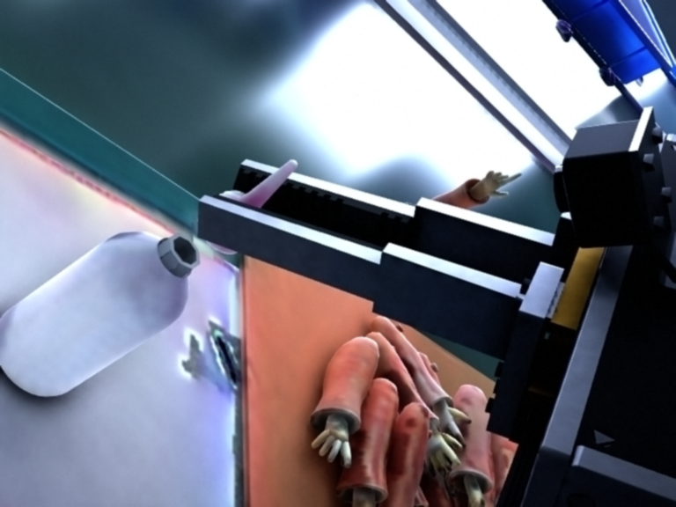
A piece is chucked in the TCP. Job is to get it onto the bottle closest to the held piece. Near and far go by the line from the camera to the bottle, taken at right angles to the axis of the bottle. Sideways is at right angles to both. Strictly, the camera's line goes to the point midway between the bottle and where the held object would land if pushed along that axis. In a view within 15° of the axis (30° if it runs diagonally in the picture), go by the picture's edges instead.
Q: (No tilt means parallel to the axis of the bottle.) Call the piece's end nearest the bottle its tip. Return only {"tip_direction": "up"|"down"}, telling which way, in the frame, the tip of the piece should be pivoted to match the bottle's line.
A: {"tip_direction": "up"}

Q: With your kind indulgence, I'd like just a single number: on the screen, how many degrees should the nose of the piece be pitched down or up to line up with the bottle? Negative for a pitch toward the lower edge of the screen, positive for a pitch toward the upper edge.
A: +7°

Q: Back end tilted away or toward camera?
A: toward

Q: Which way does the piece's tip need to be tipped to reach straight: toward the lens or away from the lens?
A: Toward the lens, by 2°.

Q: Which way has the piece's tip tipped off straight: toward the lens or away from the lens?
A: Away from the lens, by 2°.

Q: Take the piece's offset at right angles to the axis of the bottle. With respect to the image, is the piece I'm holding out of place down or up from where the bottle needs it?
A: down

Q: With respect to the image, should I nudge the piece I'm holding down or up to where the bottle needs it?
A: up

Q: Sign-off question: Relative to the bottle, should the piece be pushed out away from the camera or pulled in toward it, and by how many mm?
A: In toward the camera, 1.2 mm

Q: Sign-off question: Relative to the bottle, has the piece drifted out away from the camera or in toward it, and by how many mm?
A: Out away from the camera, 1.2 mm
